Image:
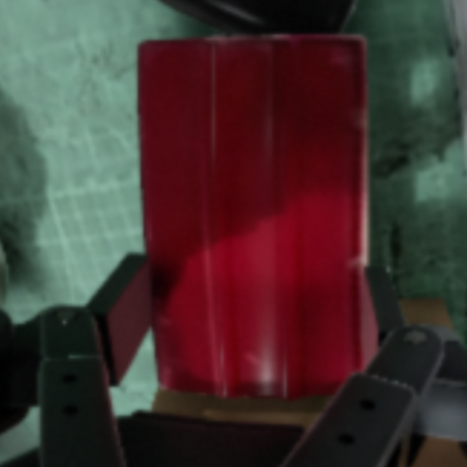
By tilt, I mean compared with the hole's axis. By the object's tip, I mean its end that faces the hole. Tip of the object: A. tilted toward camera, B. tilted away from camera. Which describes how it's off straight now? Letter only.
A
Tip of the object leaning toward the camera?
Yes
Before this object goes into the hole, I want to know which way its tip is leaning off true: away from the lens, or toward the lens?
Toward the lens
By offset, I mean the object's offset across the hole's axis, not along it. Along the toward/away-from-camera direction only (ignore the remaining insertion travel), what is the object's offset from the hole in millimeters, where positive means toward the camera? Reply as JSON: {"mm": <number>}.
{"mm": -3.6}
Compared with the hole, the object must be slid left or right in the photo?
Right
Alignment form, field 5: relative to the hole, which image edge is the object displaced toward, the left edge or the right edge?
Left edge
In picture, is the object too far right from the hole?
No
